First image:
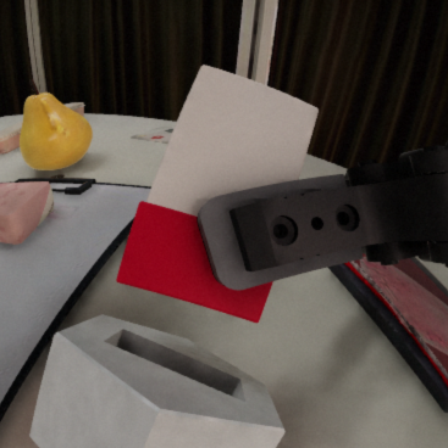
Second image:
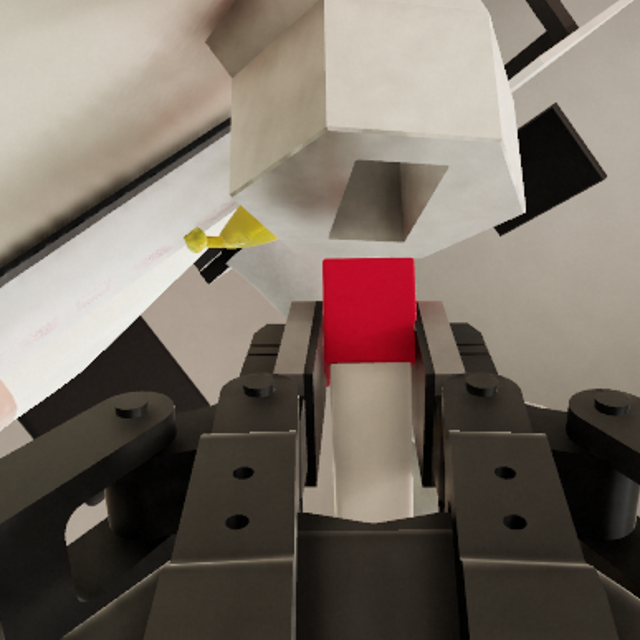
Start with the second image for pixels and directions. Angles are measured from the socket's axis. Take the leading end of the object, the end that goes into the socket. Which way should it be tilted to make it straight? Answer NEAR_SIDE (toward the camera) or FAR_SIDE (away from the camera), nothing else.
FAR_SIDE
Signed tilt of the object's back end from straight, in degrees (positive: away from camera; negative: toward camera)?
+6.0°
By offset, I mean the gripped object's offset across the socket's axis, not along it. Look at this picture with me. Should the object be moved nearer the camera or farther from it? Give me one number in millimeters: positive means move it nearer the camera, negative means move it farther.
+4 mm
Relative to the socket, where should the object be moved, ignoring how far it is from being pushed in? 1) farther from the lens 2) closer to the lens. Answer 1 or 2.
2
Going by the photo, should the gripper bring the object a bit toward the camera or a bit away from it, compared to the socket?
A bit toward the camera, 4 mm.
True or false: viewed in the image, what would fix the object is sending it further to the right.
True
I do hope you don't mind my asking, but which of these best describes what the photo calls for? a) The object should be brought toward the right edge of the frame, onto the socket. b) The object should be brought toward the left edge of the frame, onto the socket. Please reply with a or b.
a
